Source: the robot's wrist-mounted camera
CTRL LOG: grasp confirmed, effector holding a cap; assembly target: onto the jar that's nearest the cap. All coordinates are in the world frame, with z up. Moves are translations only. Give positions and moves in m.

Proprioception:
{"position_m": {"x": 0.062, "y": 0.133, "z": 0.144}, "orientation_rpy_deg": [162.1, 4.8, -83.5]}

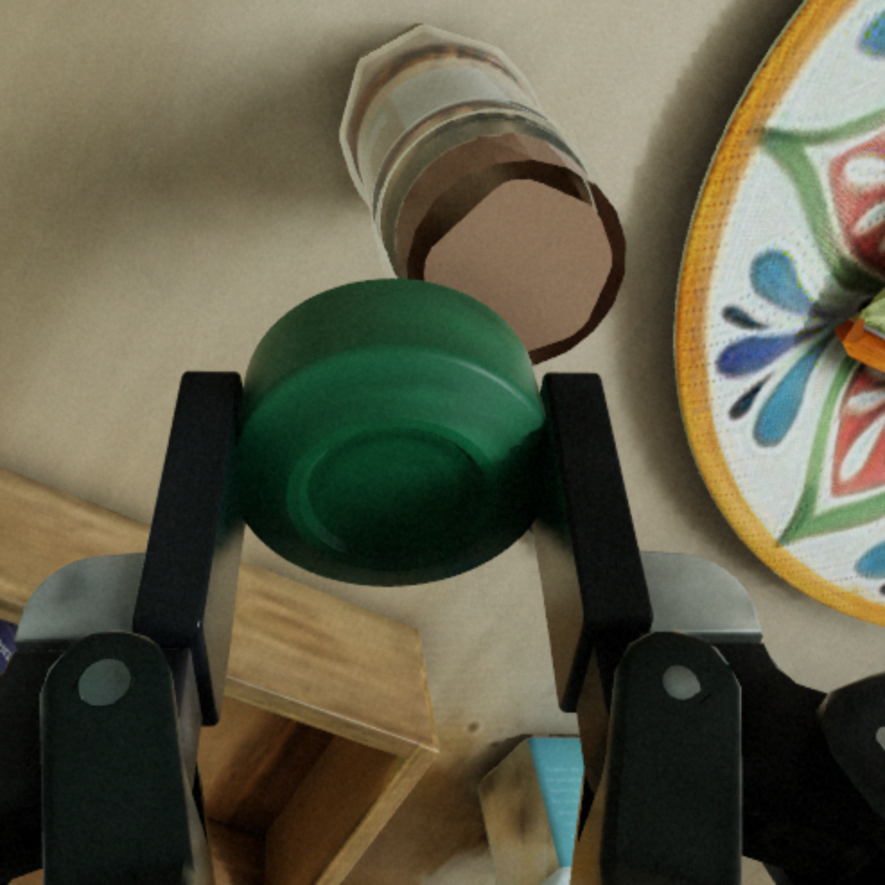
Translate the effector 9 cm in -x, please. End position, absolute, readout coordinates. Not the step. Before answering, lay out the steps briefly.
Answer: Now at {"x": 0.062, "y": 0.133, "z": 0.144}
Move by {"x": -0.090, "y": 0.000, "z": 0.000}
x: 0.062 - 0.090 = -0.028
y: 0.133 + 0.000 = 0.133
z: 0.144 + 0.000 = 0.144
So: {"x": -0.028, "y": 0.133, "z": 0.144}
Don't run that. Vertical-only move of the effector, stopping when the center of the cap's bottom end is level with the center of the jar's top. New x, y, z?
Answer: {"x": 0.062, "y": 0.133, "z": 0.121}
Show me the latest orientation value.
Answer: [162.1, 4.8, -83.5]
